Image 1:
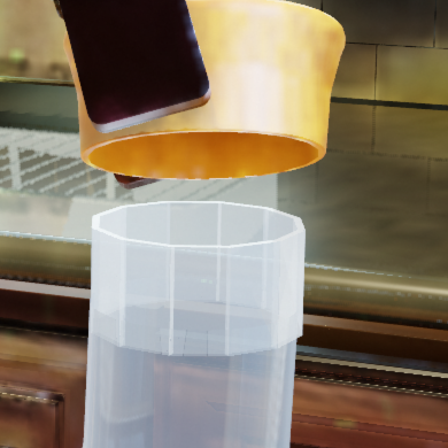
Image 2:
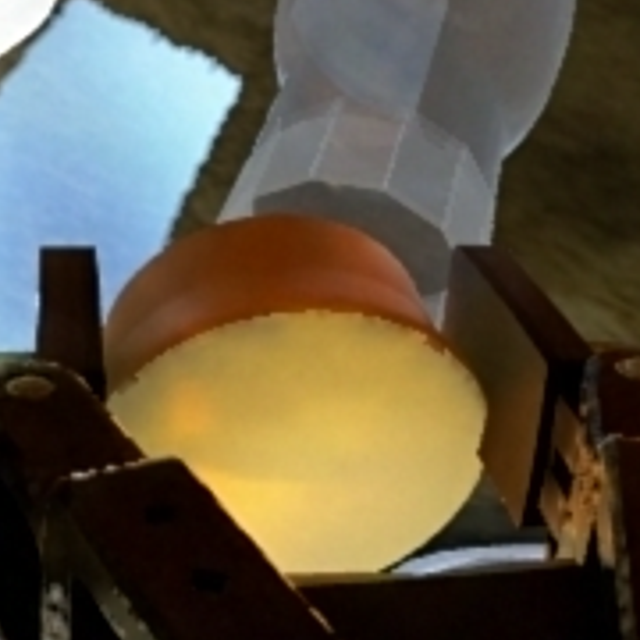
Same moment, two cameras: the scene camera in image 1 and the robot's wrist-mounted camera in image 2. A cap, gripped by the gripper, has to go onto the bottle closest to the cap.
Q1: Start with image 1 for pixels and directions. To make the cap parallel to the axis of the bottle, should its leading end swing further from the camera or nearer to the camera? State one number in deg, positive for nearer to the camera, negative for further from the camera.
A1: -22
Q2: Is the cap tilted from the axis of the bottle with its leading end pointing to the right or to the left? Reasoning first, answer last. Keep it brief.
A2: Leading end at (203, 156)
20 mm back along its center line: (201, 51)
If it were straight, that would be at (205, 48)
The difference has a component of 4.0 px to the left
At about 5.44 px/mm, that's 4.0 / 5.44 = 0.7 mm
Its back end leans asin(0.7 / 20) = 2° that way, so its leading end points to the right
Answer: Right
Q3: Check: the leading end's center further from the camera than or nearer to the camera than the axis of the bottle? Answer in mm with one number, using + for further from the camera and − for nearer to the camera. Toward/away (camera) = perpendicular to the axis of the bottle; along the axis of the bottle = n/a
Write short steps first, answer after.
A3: Image 1: leading end at (203, 156), bottle at (195, 222)
Image 2: leading end at (263, 347), bottle at (341, 289)
Let g be the gap along the axis, d the offset away from image 1's camera, and s the offset to the right in image 1
s ≈ 1.2 mm
In image 1 it looks 12.2 mm out along the axis: 0.98 g + 0.22 d = 12.2
In image 2 it looks -7.5 mm across the axis (right is positive): 0.99 d + 0.16 s = -7.5
Solving: g = 14.2 mm, d = -7.8 mm
Answer: -7.8
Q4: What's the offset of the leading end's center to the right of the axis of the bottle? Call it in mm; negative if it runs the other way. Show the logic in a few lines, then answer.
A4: Leading end at (203, 156), bottle at (195, 222)
Gap along the axis ≈ 14.2 mm
Pushed straight on, it lands at (201, 232)
Its miss has a component of 6.2 px to the right
Scale that way ≈ 5.34 px/mm
Offset = 6.2 / 5.34 = 1.2 mm
Answer: 1.2
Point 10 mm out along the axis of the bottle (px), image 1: (196, 171)
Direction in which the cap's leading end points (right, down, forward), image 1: [0.01, 0.98, -0.19]
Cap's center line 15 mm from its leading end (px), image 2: (278, 423)
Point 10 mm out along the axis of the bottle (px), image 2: (325, 333)
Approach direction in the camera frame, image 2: [0.36, -0.54, 0.76]
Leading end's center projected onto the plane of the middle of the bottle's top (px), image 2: (289, 284)
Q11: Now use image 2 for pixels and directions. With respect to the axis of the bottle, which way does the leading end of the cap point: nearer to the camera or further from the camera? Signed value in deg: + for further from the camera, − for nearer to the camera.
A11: 7
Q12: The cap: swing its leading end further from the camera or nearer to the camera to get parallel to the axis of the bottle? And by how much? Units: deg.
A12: Nearer, 7°
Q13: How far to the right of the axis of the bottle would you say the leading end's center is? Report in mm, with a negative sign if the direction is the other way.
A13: -7.4
